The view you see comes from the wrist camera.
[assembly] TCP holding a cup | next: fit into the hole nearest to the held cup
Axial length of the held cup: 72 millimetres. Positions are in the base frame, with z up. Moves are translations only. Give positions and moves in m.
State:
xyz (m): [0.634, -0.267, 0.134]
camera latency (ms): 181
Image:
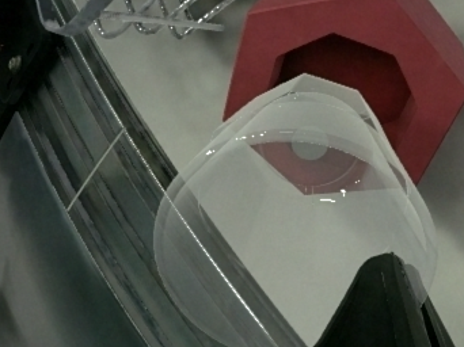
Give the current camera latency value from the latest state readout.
181 ms
